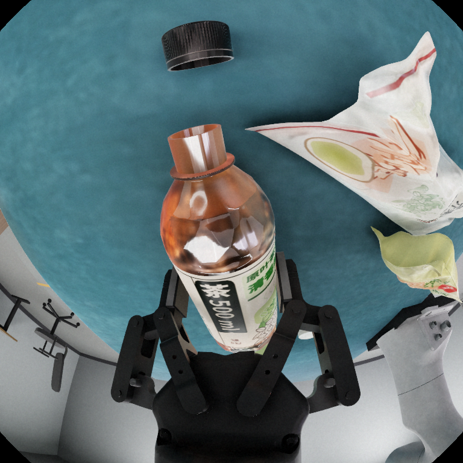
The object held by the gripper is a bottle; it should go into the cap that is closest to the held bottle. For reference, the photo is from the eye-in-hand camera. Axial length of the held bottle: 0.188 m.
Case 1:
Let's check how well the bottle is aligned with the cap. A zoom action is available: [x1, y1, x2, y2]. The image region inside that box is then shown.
[30, 10, 290, 270]
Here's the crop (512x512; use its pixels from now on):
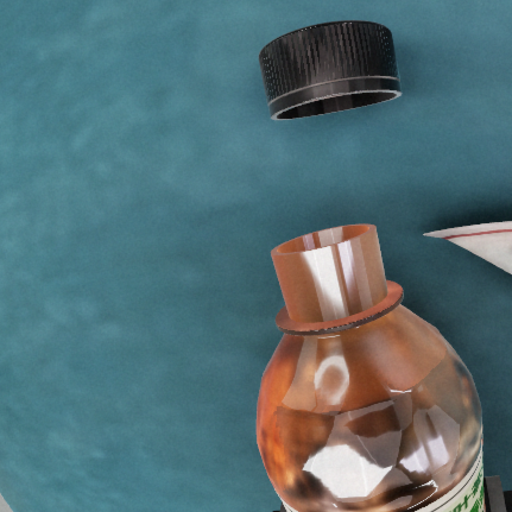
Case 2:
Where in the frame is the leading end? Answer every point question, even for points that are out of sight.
[322, 237]
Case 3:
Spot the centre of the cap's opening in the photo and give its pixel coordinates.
[336, 104]
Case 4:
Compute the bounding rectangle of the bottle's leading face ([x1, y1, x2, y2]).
[270, 223, 375, 255]
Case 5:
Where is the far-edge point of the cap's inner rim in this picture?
[335, 111]
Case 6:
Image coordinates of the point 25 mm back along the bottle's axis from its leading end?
[345, 331]
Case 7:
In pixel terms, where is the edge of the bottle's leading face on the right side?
[375, 226]
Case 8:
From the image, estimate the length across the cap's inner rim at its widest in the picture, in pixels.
122
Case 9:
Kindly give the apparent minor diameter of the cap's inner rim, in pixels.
15
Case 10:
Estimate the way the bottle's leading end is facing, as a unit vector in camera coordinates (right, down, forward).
[-0.16, -0.76, -0.62]
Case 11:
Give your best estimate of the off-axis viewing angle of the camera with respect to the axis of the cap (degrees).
82
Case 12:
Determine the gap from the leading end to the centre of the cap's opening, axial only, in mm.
31.0
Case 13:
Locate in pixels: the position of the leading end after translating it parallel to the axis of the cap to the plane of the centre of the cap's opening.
[295, 110]
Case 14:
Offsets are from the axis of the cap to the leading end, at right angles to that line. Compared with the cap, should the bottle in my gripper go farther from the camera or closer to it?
It should go farther from the camera.
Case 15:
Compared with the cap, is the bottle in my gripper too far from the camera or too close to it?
It's too close to the camera.
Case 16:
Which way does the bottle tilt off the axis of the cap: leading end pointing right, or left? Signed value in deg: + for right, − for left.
-1
